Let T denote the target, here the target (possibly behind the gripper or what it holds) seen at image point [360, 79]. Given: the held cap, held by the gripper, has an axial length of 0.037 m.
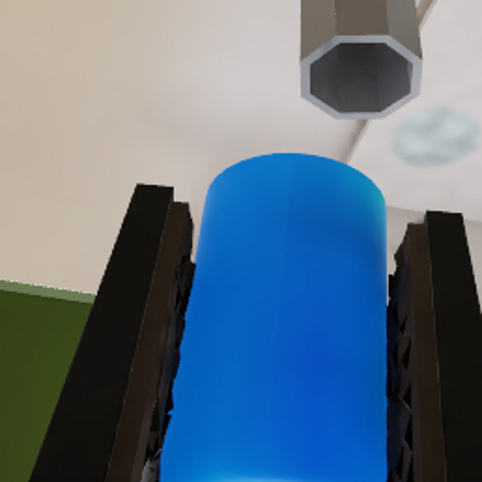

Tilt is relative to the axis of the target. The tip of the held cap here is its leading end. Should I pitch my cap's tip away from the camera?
Yes.
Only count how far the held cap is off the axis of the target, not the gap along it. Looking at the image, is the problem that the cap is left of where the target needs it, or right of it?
It's left of it.
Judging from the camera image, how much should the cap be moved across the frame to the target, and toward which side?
9 mm toward the right
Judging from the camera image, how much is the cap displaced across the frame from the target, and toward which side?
9 mm toward the left
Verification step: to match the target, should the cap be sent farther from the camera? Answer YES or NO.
NO
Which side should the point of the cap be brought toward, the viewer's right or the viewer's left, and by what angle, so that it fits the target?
The viewer's left, 3°
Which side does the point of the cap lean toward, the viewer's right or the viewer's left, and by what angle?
The viewer's right, 3°
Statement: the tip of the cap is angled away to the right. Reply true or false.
true
